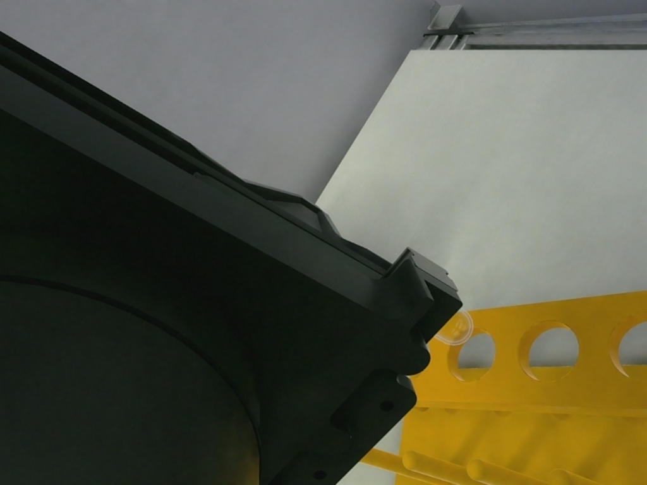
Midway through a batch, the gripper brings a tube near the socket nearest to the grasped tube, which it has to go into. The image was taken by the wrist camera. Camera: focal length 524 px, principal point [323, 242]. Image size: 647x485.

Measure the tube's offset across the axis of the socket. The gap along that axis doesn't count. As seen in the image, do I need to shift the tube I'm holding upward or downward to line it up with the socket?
downward
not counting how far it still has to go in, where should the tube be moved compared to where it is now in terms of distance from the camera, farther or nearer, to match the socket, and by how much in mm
farther, 2 mm
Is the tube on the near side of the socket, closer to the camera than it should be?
Yes
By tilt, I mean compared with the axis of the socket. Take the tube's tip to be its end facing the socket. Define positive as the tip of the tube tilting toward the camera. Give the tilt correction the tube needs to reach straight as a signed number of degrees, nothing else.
-12
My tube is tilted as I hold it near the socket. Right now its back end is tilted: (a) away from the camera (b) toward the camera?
a
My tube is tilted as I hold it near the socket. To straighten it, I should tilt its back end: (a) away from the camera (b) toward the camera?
b
